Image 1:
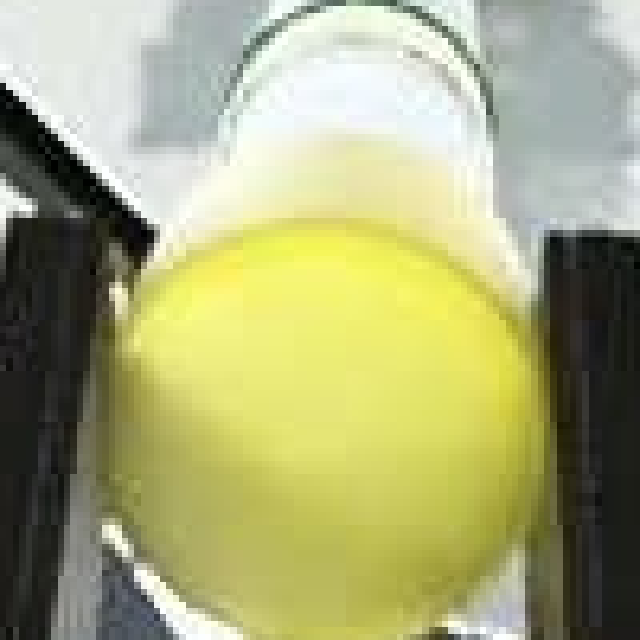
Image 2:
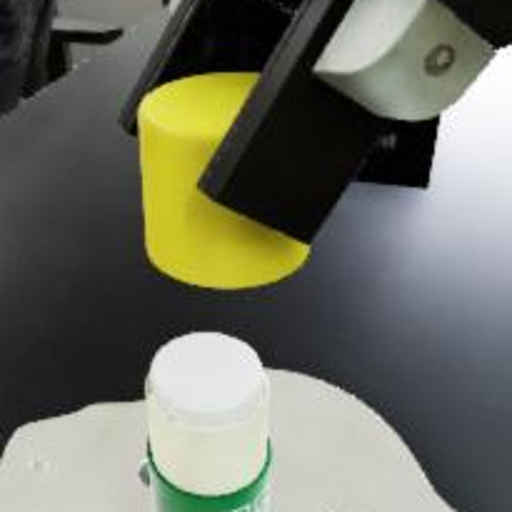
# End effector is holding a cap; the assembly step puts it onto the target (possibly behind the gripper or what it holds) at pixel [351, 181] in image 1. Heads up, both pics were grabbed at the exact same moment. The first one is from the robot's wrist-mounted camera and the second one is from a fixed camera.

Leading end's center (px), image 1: (335, 322)
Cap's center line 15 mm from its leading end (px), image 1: (327, 381)
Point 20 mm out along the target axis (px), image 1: (344, 230)
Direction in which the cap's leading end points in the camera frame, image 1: [0.03, -0.24, 0.97]
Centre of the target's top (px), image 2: (206, 366)
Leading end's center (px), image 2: (226, 242)
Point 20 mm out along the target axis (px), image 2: (204, 292)
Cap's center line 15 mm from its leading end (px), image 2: (226, 173)
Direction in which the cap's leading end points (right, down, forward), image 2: [0.08, 0.85, 0.52]
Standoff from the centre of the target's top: 30.6 mm
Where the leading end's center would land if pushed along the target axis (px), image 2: (226, 360)
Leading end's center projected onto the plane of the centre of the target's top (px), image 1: (347, 231)

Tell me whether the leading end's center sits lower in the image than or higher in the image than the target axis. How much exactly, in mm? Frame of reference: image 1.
5.0 mm lower

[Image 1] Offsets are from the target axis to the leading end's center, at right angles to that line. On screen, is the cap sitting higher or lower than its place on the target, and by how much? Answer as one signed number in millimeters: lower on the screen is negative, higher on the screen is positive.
-5.0 mm

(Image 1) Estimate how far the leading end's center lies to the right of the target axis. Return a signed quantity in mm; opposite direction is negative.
-0.4

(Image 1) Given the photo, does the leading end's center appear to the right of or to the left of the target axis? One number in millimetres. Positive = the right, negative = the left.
-0.4

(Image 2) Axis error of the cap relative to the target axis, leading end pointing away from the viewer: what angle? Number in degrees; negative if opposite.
-0.2

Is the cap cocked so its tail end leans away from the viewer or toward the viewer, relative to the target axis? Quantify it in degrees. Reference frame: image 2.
0.2 degrees away

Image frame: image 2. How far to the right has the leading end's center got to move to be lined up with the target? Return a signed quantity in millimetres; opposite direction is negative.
-4.5

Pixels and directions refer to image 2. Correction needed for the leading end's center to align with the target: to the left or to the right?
Left
